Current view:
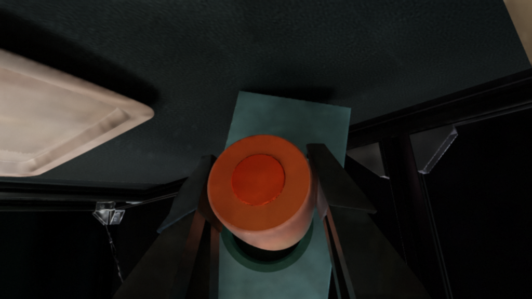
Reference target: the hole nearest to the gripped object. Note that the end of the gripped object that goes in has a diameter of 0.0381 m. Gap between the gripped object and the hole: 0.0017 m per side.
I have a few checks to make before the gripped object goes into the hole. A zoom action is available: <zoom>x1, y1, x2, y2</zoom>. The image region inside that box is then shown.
<zoom>150, 129, 320, 299</zoom>
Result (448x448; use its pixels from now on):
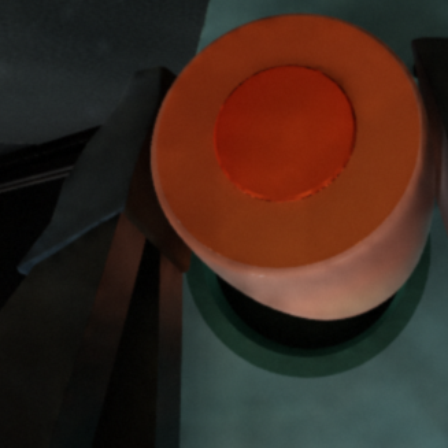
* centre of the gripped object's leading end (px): x=327, y=213
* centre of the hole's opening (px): x=306, y=242
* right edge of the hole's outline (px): x=413, y=242
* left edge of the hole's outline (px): x=201, y=242
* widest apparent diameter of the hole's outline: 220 px
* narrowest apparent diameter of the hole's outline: 211 px
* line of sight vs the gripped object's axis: 17°
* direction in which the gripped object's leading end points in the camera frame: [0.17, 0.47, 0.87]

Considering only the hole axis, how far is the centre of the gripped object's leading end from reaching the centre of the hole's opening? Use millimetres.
Hard to tell when looking along the axis: roughly 0 to 15 mm. A look from the side would settle it.
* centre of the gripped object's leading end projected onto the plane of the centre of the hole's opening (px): x=328, y=217
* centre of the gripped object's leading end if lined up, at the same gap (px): x=302, y=240

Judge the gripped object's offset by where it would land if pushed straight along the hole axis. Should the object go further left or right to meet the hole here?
left

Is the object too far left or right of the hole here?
right

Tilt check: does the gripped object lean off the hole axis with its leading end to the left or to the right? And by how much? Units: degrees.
right, 7°

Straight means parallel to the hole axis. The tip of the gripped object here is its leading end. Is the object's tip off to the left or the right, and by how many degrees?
The right, 7°

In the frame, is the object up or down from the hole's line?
It's up from the line in the frame.

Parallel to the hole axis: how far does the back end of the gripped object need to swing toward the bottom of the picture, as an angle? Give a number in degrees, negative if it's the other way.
12

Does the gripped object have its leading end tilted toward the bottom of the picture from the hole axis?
yes
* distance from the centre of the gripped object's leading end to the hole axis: 6.5 mm
